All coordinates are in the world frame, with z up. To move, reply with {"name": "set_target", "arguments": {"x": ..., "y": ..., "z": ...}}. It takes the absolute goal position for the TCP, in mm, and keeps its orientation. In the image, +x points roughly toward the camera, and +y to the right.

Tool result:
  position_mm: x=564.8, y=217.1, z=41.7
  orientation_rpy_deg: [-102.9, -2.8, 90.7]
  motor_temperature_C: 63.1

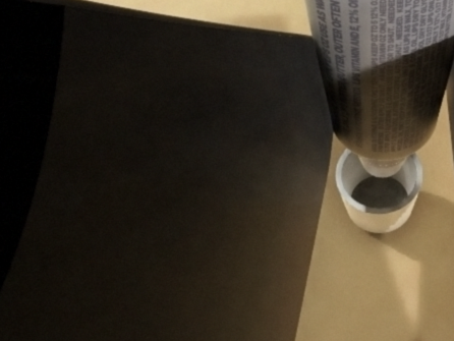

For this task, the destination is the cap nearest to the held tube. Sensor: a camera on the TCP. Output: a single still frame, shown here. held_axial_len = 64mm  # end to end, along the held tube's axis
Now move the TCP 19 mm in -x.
{"name": "set_target", "arguments": {"x": 545.8, "y": 217.1, "z": 41.7}}
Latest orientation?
[-102.9, -2.8, 90.7]
